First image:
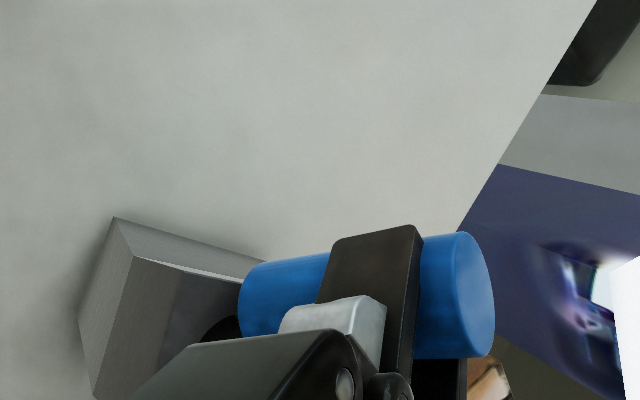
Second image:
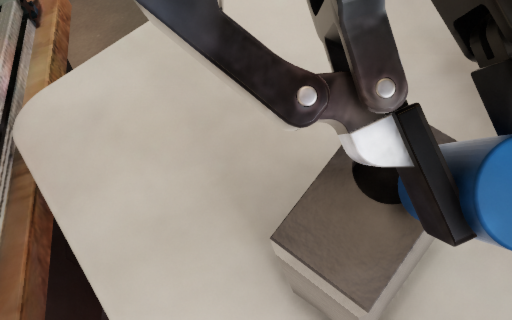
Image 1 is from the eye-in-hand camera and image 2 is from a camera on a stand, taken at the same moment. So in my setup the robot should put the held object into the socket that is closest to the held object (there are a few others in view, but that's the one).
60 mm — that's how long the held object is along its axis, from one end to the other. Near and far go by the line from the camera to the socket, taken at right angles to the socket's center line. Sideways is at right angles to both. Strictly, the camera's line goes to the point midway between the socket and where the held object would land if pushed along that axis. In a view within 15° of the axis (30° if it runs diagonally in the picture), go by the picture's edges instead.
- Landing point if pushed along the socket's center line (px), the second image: (430, 192)
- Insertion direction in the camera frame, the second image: [0.11, 0.37, 0.92]
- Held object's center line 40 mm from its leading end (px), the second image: (492, 189)
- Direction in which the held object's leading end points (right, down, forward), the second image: [0.01, 0.02, 1.00]
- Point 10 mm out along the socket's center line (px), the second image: (394, 158)
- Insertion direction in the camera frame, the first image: [-0.66, -0.03, 0.75]
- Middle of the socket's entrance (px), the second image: (390, 167)
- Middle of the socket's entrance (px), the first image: (236, 363)
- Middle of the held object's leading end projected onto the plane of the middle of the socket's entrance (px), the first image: (251, 304)
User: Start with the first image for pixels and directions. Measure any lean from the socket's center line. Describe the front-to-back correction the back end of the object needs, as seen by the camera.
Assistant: Leaning toward the camera
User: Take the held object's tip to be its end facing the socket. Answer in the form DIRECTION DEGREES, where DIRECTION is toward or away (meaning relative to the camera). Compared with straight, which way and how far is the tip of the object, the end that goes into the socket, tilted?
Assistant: toward 9
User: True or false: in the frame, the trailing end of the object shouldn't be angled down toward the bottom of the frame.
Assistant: False
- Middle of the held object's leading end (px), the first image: (270, 311)
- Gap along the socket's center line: 9.6 mm
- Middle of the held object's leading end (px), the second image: (436, 185)
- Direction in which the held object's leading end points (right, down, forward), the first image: [-0.84, 0.18, 0.52]
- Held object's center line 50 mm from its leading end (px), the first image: (434, 296)
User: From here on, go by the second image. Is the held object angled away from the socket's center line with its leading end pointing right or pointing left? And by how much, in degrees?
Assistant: Left, 5°
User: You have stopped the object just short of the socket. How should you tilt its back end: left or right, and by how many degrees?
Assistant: Left, 5°
